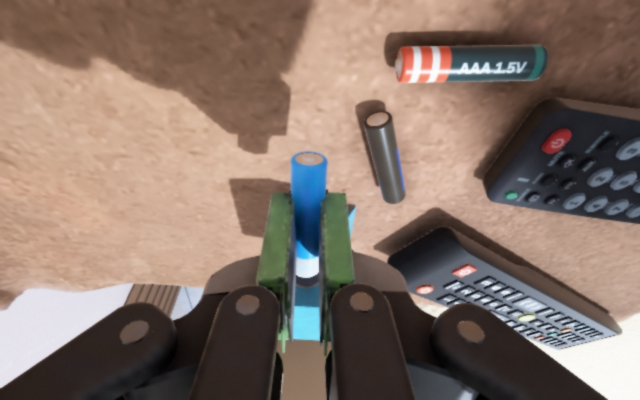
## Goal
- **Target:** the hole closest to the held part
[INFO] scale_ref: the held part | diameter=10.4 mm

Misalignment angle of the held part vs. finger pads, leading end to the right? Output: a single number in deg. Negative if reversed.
-1
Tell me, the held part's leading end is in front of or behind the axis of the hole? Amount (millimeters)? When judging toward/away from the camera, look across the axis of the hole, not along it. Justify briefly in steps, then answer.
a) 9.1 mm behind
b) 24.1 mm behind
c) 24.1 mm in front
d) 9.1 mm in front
Leading end at [305, 267], hole at [306, 270]
Gap along the axis ≈ 18.7 mm
Pushed straight in, it lands at [306, 291]
Its miss has a component of 20.3 px toward the viewer
Scale that way ≈ 2.24 px/mm
Offset = 20.3 / 2.24 = 9.1 mm
=> d
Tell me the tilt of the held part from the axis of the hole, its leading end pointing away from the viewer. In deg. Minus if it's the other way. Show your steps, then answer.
Leading end at [305, 267]
30 mm back along its center line: [308, 197]
If it were straight, that would be at [305, 214]
The difference has a component of 18.6 px away from the viewer
At about 2.59 px/mm, that's 18.6 / 2.59 = 7.2 mm
Its back end leans asin(7.2 / 30) = 14° that way, so its leading end points toward the viewer
=> -14
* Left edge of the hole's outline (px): [289, 271]
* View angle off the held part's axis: 44 deg
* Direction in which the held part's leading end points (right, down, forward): [-0.05, 0.82, 0.57]
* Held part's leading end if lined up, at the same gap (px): [306, 245]
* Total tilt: 14 deg
